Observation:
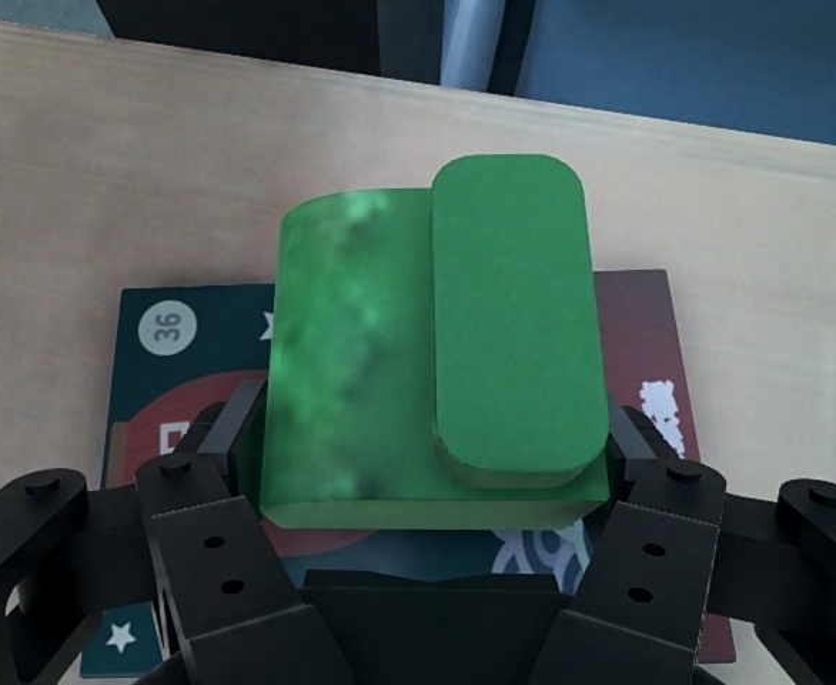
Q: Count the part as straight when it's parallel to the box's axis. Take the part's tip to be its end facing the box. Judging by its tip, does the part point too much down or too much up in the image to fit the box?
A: down
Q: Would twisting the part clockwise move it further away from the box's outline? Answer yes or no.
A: Yes
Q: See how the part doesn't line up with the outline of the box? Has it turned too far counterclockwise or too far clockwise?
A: clockwise
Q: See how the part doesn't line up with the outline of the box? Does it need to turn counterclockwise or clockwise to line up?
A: counterclockwise
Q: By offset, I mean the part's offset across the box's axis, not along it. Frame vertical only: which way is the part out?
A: Toward the top
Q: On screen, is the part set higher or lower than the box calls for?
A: higher
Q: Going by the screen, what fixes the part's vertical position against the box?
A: Bring it lower
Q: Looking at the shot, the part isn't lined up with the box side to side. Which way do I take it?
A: Left
